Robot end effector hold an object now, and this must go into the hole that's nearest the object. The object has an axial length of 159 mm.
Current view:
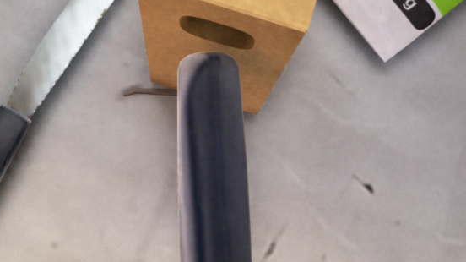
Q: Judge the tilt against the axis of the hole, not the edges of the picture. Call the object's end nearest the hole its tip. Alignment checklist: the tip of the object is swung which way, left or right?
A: left
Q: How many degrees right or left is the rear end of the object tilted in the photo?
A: 20° right.
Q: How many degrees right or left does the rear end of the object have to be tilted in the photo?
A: 20° left.
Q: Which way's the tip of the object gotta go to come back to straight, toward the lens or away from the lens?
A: Away
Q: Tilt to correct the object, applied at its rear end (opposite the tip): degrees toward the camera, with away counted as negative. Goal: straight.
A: 8°
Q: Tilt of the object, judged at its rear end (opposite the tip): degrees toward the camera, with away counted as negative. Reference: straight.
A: -8°
